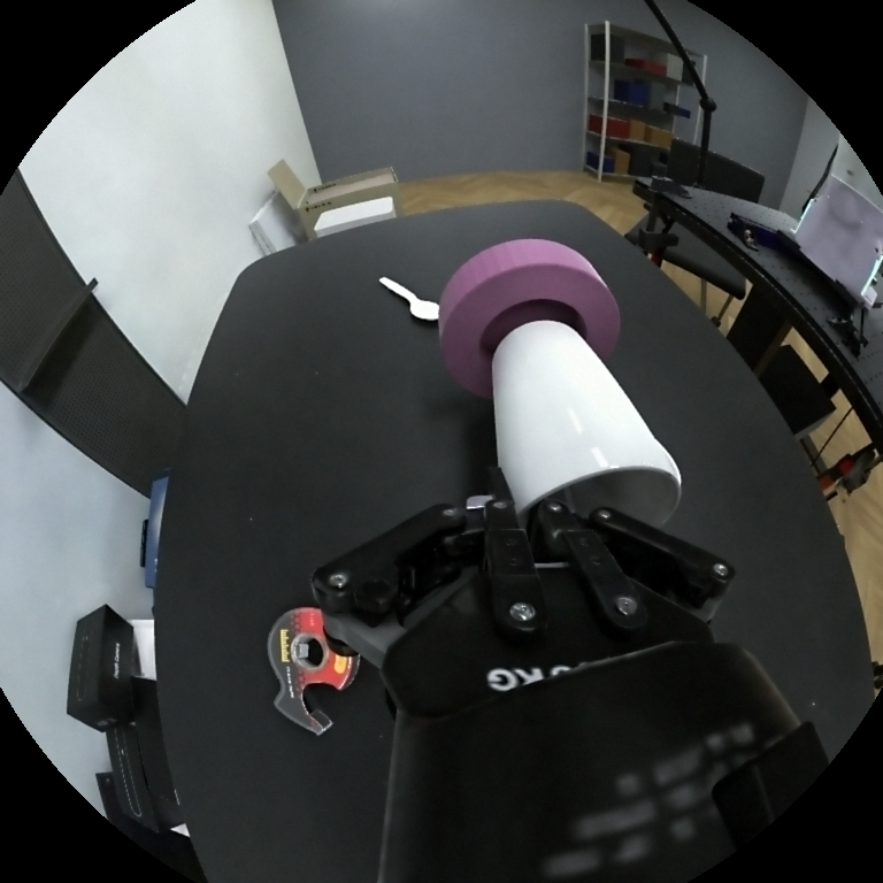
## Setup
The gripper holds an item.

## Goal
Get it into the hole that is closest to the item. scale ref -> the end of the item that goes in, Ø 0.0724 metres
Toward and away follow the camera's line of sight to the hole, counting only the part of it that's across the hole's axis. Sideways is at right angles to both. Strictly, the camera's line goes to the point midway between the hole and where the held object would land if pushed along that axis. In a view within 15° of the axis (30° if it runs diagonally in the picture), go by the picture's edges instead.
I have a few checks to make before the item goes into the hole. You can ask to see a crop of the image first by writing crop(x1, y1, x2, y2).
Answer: crop(350, 250, 750, 650)
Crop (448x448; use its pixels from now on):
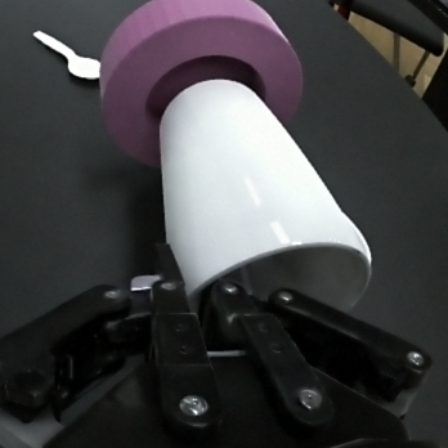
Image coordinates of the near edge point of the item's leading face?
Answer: x=196, y=82
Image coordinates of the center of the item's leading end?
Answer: x=213, y=127
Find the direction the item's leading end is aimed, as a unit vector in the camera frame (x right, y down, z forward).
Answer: [-0.01, -0.72, 0.69]
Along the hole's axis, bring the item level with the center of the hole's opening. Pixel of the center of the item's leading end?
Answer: x=210, y=117
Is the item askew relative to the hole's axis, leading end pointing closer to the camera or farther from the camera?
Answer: Farther
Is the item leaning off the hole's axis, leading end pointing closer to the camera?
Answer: No
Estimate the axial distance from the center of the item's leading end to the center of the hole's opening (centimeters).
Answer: 0.9
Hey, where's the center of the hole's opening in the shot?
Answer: x=207, y=106
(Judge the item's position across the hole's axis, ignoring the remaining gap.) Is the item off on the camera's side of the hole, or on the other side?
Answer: the other side
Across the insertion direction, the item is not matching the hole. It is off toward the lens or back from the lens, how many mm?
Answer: Back from the lens, 10 mm.
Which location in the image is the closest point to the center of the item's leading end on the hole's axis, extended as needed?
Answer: x=210, y=116
